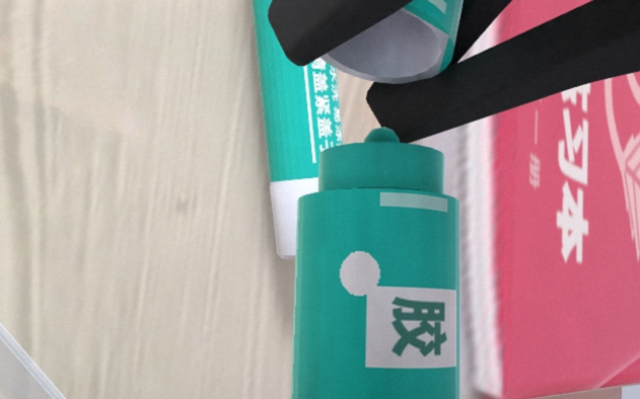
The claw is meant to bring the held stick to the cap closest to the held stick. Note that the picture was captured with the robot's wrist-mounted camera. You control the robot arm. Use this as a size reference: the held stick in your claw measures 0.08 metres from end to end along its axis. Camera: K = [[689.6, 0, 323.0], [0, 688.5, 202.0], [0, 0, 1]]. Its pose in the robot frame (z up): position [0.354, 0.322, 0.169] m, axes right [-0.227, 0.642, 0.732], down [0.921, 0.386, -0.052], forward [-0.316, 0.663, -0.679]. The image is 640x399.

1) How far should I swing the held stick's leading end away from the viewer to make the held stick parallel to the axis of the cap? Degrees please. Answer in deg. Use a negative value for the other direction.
10
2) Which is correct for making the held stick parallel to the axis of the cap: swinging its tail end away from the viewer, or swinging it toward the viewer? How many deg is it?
10 degrees toward
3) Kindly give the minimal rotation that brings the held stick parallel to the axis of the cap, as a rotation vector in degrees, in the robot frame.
[0, 1, -15]
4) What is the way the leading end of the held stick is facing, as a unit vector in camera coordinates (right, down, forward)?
[0.02, -0.99, 0.16]
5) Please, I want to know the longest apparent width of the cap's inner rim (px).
126
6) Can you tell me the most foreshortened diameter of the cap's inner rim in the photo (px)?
70
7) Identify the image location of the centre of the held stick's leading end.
(381, 127)
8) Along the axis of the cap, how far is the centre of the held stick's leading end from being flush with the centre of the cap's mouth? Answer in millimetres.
15.2 mm
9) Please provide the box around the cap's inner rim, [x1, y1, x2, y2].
[315, 3, 440, 77]
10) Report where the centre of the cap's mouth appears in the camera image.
(377, 43)
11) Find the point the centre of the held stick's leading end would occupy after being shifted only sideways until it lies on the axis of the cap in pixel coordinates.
(359, 124)
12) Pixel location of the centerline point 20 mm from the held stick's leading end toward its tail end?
(380, 253)
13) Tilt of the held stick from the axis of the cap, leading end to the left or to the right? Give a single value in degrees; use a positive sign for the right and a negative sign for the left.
-11
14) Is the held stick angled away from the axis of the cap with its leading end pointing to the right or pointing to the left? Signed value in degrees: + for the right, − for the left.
-11
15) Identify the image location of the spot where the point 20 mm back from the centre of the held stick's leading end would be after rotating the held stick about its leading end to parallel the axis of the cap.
(356, 245)
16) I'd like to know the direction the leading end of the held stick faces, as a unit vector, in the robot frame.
[-0.96, -0.26, -0.04]
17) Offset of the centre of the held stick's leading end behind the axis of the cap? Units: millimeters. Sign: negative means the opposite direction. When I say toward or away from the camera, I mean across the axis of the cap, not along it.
-0.4
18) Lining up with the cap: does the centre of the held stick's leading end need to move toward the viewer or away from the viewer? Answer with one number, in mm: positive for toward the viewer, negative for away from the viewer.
-0.4
